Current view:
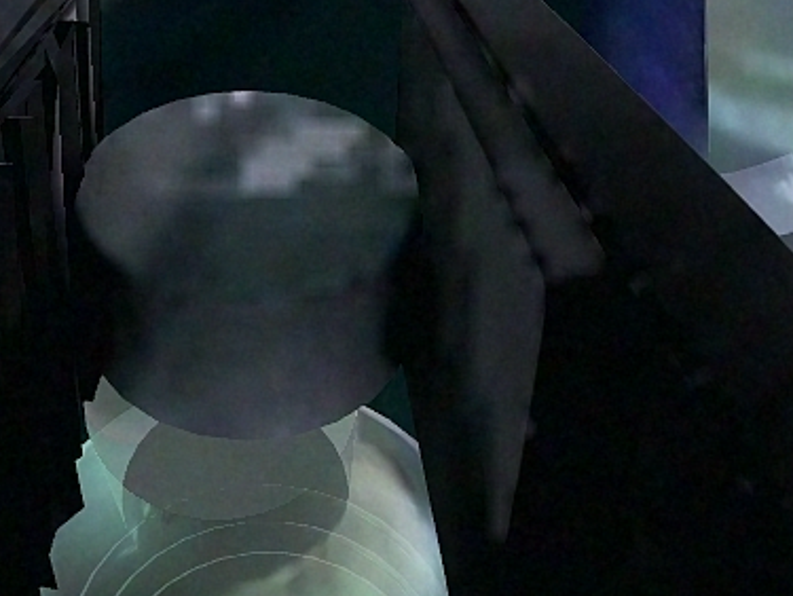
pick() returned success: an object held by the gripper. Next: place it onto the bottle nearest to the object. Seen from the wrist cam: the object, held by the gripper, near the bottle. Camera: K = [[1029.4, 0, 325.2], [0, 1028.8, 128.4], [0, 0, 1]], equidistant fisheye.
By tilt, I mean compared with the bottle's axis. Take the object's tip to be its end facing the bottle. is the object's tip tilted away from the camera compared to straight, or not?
no
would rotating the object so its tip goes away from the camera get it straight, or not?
yes
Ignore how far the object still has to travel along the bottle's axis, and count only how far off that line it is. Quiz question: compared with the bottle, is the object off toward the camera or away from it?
Away from it
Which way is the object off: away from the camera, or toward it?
away
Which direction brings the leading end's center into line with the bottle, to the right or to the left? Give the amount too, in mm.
Left, 2.9 mm
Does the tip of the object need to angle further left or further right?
Further right
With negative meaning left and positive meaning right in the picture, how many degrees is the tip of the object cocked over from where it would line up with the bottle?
-3°
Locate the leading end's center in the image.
(248, 323)
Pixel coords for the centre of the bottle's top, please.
(219, 392)
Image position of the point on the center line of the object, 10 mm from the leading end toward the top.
(247, 223)
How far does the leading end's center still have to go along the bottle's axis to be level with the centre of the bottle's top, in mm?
5.1 mm
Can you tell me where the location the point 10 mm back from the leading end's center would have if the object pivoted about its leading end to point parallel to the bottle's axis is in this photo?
(242, 247)
